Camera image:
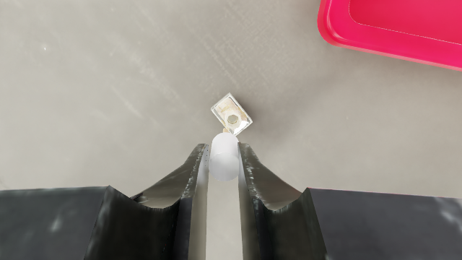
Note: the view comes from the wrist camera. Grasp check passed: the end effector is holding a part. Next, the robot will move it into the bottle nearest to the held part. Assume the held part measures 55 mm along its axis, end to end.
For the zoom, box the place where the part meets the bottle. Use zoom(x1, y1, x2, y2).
zoom(170, 80, 270, 180)
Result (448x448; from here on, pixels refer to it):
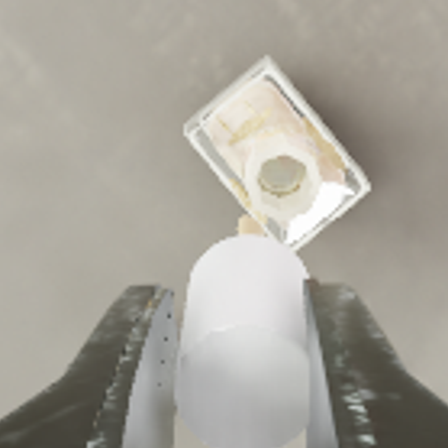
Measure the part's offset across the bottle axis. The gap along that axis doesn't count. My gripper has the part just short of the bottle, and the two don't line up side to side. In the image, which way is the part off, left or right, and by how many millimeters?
Left, 5 mm
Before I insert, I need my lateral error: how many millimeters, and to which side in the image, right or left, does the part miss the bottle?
5 mm, left
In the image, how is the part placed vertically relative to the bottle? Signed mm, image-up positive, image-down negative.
-6 mm
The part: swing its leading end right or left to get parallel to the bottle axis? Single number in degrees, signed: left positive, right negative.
1
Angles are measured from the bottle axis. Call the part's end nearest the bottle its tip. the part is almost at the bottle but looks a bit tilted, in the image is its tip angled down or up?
its tip is angled up.
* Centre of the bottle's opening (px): (283, 182)
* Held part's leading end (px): (251, 223)
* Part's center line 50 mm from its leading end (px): (247, 371)
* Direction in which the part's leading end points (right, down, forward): [-0.01, -0.31, 0.95]
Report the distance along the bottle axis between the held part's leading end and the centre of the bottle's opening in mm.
Can't tell exactly when looking along the axis: roughly 0 to 17 mm. A look from the side would settle it.
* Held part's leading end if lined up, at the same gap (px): (283, 183)
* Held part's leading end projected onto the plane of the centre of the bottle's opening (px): (251, 222)
